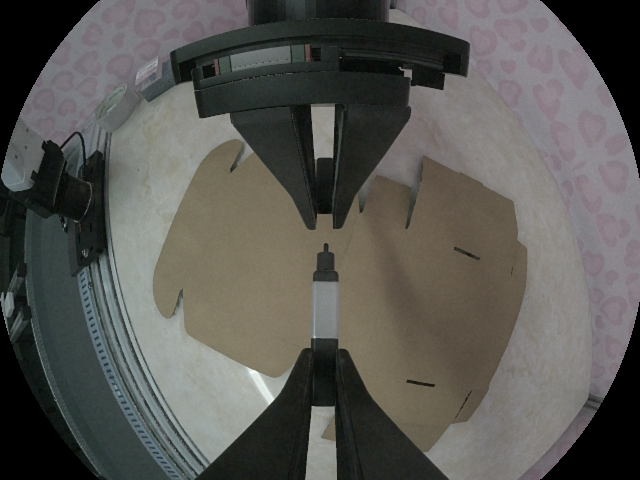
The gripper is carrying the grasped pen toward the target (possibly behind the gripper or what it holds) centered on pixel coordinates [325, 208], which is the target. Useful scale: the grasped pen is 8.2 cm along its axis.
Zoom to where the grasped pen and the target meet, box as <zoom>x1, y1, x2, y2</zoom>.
<zoom>240, 150, 420, 330</zoom>
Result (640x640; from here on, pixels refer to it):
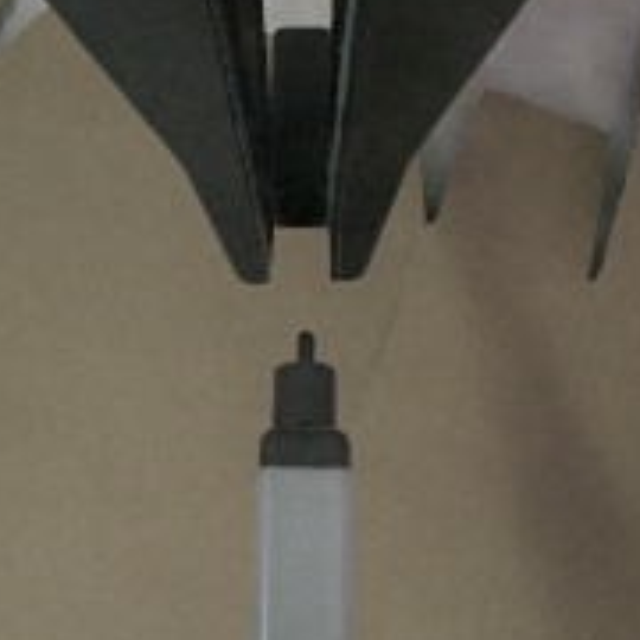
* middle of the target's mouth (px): x=302, y=207
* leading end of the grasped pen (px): x=306, y=331
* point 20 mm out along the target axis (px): x=301, y=308
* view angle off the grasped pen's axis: 65°
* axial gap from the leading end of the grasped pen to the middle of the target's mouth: 27.6 mm
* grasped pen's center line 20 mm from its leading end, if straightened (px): x=304, y=458
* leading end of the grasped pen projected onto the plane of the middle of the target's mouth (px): x=307, y=184
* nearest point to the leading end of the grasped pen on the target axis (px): x=300, y=350
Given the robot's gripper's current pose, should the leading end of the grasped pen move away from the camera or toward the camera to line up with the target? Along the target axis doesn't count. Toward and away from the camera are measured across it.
away
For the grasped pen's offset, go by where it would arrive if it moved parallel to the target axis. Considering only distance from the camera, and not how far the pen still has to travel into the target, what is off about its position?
It is too close to the camera
